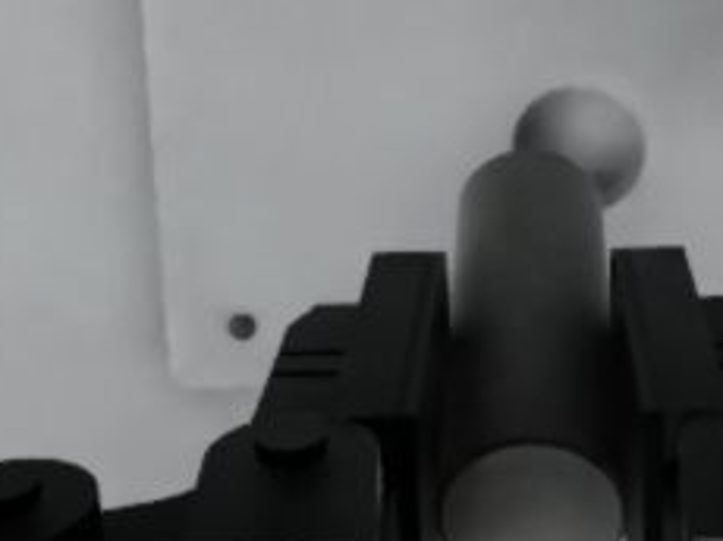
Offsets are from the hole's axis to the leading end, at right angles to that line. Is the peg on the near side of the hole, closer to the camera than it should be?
Yes
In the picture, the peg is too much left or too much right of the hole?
Too much left
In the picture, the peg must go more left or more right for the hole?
More right
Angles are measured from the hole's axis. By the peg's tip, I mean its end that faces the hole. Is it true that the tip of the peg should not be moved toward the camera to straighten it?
Yes
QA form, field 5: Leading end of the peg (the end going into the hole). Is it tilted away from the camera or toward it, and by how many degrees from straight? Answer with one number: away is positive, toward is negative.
-11.6°
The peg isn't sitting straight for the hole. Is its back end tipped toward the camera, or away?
Away
